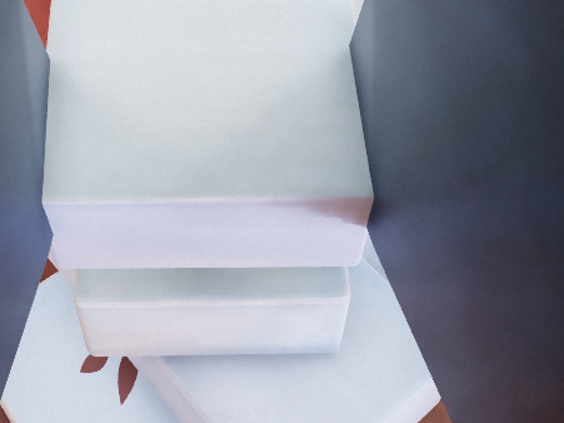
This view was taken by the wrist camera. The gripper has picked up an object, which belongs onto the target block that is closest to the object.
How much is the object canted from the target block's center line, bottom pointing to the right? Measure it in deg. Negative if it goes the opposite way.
0
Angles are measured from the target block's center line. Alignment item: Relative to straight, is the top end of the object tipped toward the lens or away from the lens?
The top end is tipped 4° toward the lens.
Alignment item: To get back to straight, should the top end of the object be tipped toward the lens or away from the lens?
The top end should be tipped 4° away from the lens.
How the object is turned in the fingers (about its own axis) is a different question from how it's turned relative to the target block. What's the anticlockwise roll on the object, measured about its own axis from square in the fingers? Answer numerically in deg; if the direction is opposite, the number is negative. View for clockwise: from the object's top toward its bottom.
-2
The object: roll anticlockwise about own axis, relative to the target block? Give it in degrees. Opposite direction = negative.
-1
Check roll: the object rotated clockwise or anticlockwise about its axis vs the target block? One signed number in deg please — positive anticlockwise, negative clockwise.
-1
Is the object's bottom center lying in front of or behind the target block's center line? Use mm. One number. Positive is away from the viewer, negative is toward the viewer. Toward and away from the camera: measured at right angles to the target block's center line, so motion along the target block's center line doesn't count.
-4.0
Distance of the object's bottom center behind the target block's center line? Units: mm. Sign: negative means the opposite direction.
-4.0
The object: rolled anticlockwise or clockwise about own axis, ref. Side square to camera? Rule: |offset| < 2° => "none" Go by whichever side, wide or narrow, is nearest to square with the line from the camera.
none
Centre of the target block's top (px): (207,184)
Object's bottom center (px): (204,133)
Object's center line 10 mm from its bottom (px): (202,80)
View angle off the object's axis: 30°
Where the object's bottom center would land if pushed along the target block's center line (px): (207,213)
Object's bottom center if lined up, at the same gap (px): (204,102)
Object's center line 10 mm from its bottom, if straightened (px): (202,74)
